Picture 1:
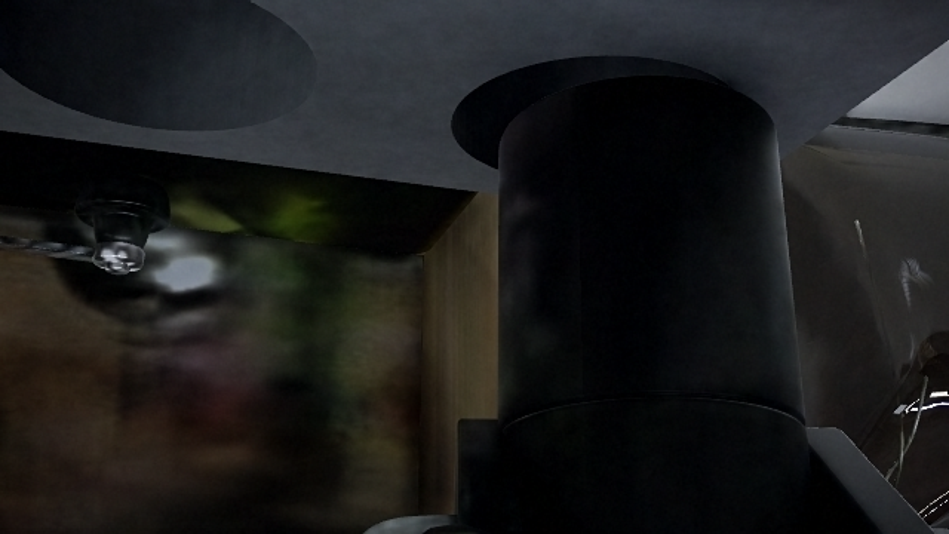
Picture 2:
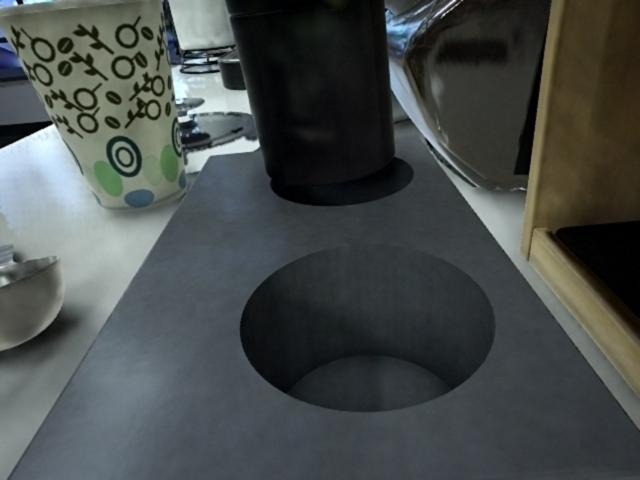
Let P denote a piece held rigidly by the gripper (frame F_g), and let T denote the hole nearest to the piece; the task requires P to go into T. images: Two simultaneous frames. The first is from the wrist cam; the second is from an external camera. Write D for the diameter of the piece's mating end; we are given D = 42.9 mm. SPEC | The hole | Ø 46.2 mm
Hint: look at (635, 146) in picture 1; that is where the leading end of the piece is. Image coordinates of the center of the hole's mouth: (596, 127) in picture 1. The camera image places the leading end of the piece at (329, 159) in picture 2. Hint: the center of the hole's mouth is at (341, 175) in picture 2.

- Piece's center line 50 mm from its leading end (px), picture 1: (650, 462)
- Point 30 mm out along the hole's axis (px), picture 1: (600, 308)
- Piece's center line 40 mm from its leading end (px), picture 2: (309, 26)
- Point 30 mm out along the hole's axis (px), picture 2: (333, 78)
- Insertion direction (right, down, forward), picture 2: [0.10, 0.86, 0.50]
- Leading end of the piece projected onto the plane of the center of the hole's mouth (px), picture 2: (330, 170)
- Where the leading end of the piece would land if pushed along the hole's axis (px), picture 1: (634, 123)

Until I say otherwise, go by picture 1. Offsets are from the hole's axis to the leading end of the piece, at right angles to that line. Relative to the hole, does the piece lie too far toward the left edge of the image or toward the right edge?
It lies too far toward the right edge.

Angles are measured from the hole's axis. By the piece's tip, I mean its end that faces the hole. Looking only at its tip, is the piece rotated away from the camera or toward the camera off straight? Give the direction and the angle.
Away from the camera, 4°

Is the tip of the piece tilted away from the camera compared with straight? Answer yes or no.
yes

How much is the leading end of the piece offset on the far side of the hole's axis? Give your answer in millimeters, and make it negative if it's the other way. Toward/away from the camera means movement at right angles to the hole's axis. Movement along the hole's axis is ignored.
-1

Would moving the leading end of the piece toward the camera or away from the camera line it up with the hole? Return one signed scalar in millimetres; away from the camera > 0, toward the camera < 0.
1

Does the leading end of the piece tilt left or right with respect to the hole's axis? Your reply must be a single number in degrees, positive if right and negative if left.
0
